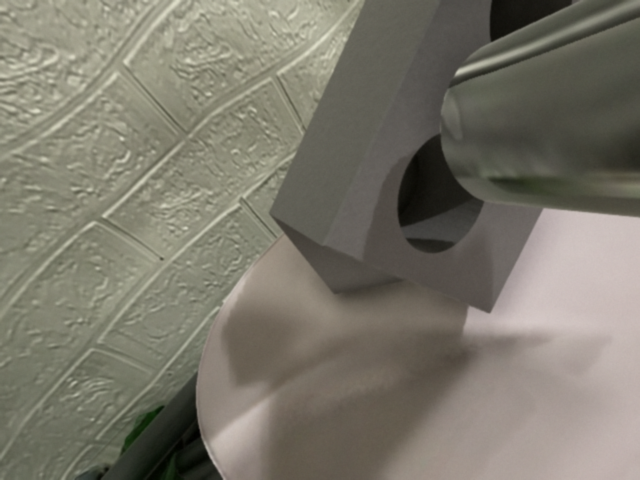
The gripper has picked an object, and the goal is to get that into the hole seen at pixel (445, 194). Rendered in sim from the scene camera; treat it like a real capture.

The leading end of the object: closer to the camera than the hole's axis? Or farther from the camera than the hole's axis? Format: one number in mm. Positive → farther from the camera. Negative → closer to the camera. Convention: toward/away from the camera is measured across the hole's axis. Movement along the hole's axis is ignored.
-8.4
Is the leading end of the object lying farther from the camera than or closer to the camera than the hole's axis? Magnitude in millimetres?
8.4 mm closer
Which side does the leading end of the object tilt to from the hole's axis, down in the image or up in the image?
Down
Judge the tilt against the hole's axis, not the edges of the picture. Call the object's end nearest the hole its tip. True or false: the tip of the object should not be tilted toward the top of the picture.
False
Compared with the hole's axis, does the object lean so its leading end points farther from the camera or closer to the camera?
Farther
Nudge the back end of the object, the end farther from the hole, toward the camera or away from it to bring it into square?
Away from it
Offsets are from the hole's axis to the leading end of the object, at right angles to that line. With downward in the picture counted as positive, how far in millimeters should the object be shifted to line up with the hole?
+17.0 mm
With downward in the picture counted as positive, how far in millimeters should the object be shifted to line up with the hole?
+17.0 mm
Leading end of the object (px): (506, 125)
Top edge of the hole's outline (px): (460, 130)
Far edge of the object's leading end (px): (565, 134)
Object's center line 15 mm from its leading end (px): (577, 113)
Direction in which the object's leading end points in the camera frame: [-0.29, -0.17, 0.94]
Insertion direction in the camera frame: [-0.48, -0.29, 0.83]
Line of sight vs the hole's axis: 49.0 degrees
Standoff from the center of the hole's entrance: 18.5 mm
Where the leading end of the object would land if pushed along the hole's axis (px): (437, 123)
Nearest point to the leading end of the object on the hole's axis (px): (509, 209)
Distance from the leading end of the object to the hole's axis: 19.0 mm
